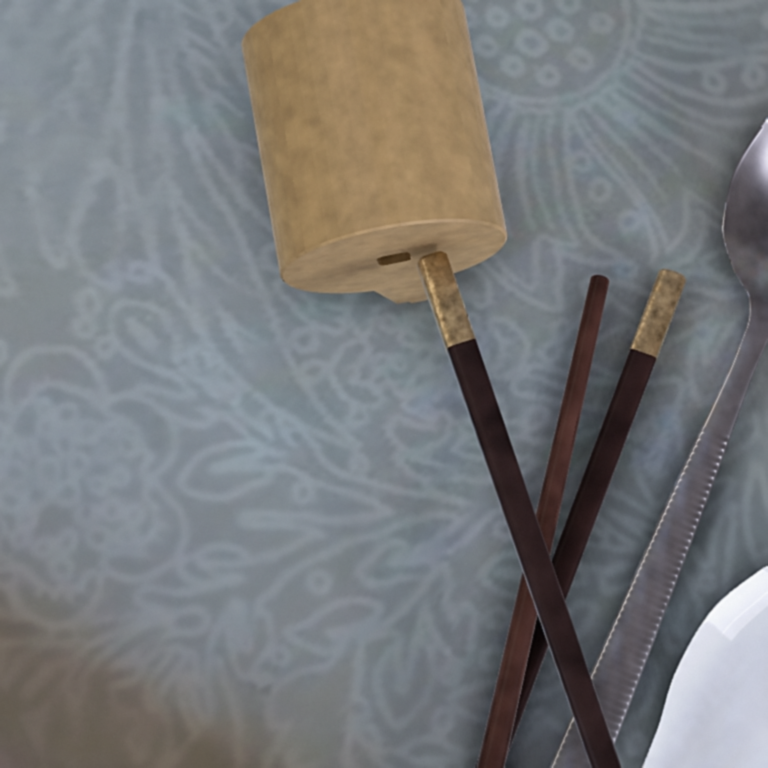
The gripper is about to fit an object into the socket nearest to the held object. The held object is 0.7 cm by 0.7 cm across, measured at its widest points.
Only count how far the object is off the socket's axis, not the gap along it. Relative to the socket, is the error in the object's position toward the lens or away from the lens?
Toward the lens

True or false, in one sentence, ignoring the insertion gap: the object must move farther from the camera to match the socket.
True, it must move farther from the camera.

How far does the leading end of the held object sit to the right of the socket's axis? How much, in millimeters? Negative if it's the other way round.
8

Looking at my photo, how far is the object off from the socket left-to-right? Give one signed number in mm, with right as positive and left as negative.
+8 mm

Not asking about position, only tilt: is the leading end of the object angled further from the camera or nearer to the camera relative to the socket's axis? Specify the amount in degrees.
further, 1°

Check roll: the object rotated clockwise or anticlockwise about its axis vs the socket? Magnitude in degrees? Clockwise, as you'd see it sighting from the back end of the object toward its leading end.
clockwise, 8°
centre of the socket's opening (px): [394, 258]
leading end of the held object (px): [430, 257]
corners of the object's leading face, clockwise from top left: [415, 257], [445, 247], [445, 256], [416, 266]
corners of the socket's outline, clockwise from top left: [375, 258], [408, 251], [412, 259], [380, 266]
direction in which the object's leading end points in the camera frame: [-0.31, -0.92, 0.24]
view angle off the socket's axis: 75°
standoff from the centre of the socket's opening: 2 mm
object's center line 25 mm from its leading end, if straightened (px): [450, 363]
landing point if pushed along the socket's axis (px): [428, 246]
